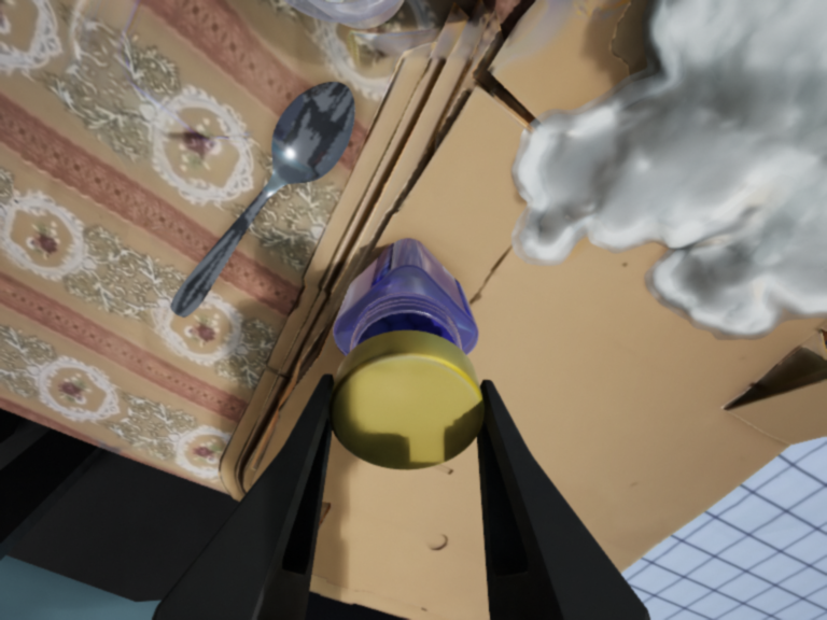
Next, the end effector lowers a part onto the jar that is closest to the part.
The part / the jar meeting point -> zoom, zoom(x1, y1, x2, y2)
zoom(300, 260, 510, 470)
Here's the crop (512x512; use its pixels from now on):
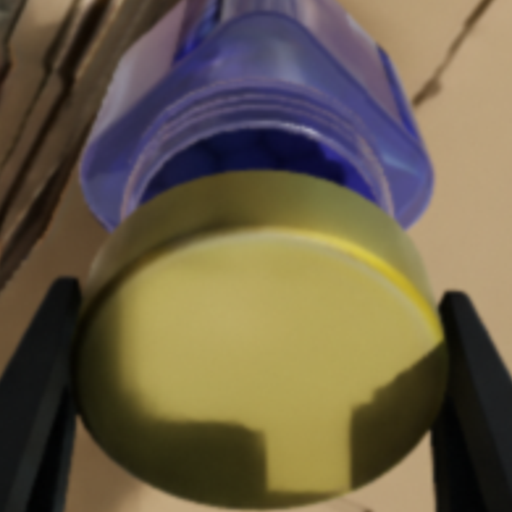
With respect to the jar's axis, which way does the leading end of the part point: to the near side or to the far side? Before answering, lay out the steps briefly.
If it were straight, the part would be seen about 37° from end-on
It's seen about 41° from end-on
Its rear end leans 41 - 37 = 4° to the far side, so its leading end points to the near side
Answer: near side
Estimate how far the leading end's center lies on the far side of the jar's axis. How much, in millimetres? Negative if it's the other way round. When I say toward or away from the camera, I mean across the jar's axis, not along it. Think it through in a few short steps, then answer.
Leading end at (259, 316), jar at (257, 242)
Gap along the axis ≈ 25.8 mm
Pushed straight on, it lands at (259, 232)
Its miss has a component of 9.5 px to the near side
Scale that way ≈ 4.46 px/mm
Offset = 9.5 / 4.46 = 2.1 mm
Answer: -2.1
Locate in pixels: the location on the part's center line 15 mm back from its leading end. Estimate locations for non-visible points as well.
(259, 383)
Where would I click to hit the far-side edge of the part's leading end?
(258, 440)
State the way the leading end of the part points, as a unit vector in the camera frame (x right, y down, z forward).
[-0.02, -0.48, 0.88]
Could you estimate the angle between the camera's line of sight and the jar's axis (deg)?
33°
